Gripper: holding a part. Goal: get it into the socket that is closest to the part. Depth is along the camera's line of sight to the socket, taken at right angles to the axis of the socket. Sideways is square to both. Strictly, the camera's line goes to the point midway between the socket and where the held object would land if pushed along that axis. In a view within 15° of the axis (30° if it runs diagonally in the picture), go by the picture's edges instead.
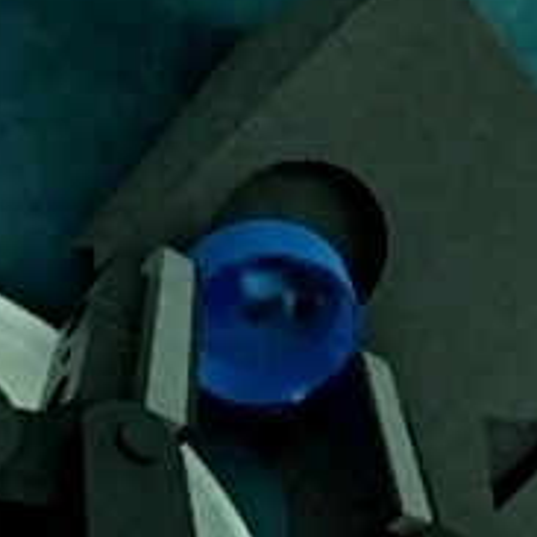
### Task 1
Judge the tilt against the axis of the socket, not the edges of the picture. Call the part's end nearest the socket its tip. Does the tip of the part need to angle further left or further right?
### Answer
Further left

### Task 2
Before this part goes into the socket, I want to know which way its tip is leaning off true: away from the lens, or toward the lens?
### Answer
Toward the lens

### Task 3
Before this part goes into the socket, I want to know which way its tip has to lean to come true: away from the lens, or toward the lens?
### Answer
Away from the lens

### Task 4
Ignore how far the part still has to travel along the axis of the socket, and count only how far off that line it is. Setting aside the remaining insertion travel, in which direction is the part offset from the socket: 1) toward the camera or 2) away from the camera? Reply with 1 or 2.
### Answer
2

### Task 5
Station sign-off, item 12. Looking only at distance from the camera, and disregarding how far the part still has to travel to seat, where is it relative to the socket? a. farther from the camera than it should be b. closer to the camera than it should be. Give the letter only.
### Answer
a

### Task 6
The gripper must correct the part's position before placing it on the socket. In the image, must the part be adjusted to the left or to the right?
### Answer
To the right
